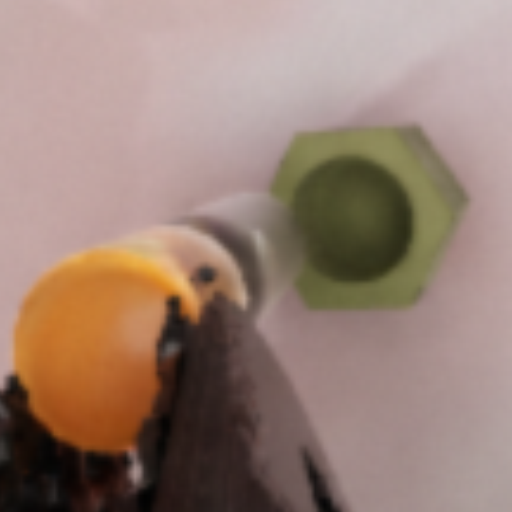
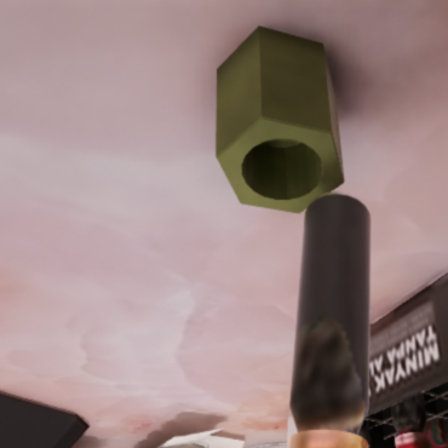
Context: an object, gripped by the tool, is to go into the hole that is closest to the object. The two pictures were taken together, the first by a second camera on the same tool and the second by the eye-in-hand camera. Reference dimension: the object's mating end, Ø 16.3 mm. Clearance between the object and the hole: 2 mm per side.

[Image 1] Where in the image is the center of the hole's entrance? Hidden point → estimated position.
(350, 219)

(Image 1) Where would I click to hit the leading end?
(254, 244)

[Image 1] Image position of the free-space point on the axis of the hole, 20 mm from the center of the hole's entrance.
(325, 232)

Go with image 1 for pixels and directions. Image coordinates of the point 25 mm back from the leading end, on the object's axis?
(227, 263)

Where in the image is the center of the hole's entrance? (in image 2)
(282, 171)

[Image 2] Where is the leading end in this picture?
(338, 214)

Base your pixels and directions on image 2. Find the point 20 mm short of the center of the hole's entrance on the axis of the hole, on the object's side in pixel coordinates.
(285, 236)

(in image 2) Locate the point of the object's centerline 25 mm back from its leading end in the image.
(333, 300)

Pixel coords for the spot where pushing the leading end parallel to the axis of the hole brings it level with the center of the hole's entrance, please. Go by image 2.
(334, 174)

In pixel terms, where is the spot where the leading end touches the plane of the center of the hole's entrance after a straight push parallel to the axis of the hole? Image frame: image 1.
(274, 235)

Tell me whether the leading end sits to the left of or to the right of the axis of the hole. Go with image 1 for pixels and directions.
left

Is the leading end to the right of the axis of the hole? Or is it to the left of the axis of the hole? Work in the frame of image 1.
left

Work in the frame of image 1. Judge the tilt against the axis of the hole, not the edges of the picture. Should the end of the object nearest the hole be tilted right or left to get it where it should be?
right

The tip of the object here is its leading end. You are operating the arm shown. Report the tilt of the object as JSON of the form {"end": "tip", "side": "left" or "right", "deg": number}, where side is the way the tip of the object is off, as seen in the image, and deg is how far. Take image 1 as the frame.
{"end": "tip", "side": "left", "deg": 7}

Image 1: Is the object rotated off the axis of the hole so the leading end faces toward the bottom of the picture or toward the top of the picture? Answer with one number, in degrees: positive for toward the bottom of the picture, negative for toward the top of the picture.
1

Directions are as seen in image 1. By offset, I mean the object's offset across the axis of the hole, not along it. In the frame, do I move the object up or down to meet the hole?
up
